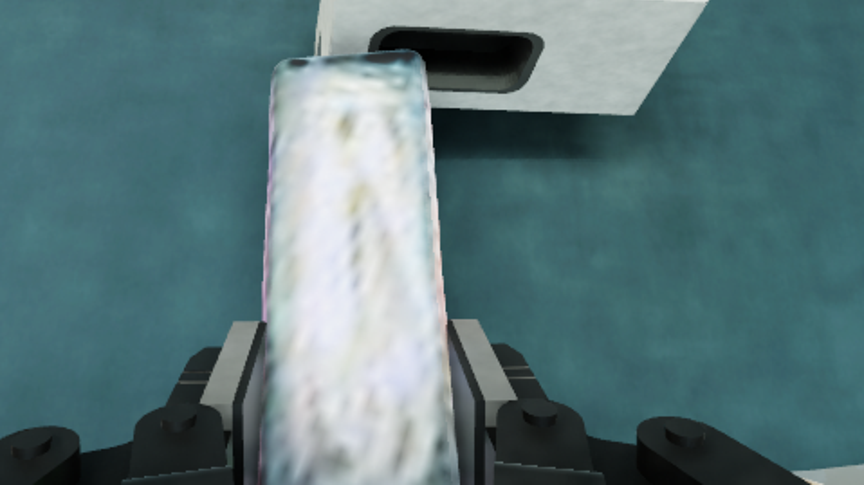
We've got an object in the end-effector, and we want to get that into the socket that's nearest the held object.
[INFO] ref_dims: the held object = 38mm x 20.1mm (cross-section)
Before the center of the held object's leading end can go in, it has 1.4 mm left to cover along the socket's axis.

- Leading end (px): x=349, y=70
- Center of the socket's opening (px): x=452, y=61
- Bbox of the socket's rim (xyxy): [371, 29, 538, 90]
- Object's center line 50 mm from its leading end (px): x=354, y=254
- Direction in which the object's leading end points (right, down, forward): [-0.03, -0.81, 0.59]
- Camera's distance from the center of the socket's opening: 19.3 cm
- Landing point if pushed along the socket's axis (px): x=348, y=66
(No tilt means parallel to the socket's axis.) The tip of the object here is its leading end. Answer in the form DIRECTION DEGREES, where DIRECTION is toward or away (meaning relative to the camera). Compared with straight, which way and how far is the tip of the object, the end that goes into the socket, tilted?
toward 3
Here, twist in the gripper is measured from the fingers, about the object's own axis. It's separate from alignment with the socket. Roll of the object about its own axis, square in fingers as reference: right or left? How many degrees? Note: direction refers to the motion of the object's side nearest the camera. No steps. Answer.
Left, 7 deg
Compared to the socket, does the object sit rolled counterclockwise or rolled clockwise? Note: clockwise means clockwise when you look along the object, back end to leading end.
Counterclockwise
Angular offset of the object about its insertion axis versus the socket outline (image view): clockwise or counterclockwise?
counterclockwise
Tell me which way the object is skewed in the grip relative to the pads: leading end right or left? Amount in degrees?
Left, 1 deg
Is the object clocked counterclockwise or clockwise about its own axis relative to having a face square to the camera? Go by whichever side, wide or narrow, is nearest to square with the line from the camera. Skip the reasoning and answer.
Counterclockwise
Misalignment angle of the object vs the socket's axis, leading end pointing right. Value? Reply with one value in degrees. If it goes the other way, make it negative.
1
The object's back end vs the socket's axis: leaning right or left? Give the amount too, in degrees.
Left, 1 deg
